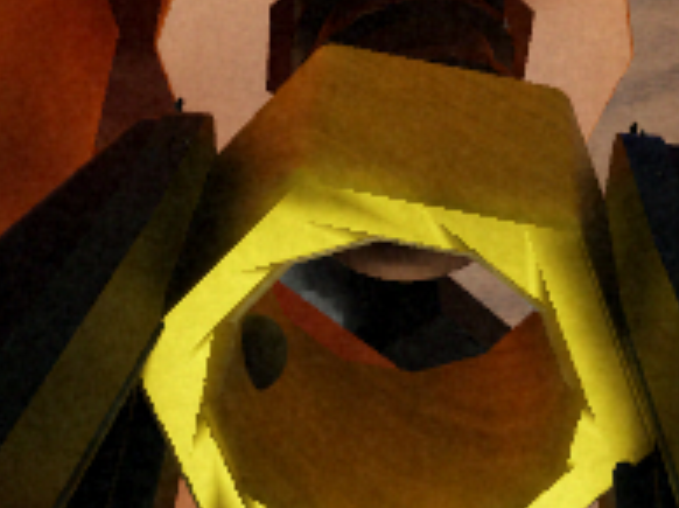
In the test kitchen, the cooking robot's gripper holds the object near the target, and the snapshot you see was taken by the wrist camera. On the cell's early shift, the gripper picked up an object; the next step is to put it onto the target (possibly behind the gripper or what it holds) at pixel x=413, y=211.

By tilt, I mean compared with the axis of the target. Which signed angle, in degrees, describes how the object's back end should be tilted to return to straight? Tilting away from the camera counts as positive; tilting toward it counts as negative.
+12°

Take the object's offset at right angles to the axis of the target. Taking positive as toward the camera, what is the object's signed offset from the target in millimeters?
+2 mm

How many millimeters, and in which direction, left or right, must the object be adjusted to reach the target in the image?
1 mm, right

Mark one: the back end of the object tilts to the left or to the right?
left

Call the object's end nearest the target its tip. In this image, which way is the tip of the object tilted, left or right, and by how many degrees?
Right, 6 degrees

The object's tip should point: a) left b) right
a
